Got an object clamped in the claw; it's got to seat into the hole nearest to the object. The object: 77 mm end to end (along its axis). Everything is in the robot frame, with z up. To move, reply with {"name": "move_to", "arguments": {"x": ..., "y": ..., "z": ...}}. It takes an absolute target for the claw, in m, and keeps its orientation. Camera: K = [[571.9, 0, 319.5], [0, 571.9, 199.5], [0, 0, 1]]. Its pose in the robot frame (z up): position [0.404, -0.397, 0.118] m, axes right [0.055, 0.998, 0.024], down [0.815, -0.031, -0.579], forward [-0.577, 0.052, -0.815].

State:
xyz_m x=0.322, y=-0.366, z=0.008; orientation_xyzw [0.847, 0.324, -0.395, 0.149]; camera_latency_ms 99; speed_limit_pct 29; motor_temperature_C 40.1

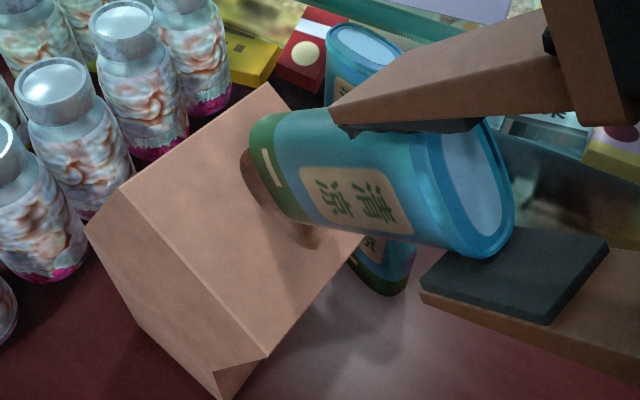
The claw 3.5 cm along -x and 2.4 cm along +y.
{"name": "move_to", "arguments": {"x": 0.287, "y": -0.342, "z": 0.008}}
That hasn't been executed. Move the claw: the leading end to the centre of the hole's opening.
{"name": "move_to", "arguments": {"x": 0.325, "y": -0.366, "z": -0.002}}
